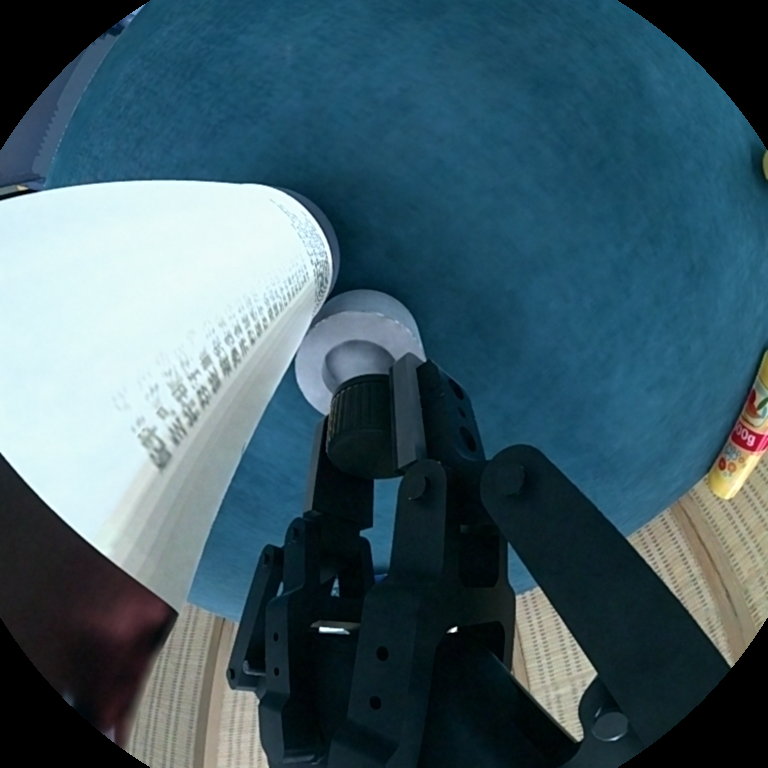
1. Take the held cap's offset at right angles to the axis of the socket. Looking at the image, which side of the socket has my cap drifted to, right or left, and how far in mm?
Right, 7.1 mm
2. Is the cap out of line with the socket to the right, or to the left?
right
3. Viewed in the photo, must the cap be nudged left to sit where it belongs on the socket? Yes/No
Yes
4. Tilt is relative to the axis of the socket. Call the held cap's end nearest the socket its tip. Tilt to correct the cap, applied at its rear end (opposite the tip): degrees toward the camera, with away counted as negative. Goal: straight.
12°
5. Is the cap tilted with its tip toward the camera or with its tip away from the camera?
It's tilted 12° with its tip toward the camera.
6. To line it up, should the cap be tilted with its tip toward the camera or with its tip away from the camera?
Tilt it 12° with its tip away from the camera.
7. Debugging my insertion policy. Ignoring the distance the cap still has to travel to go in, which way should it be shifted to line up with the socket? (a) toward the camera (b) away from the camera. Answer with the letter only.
b
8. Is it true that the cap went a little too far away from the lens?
No
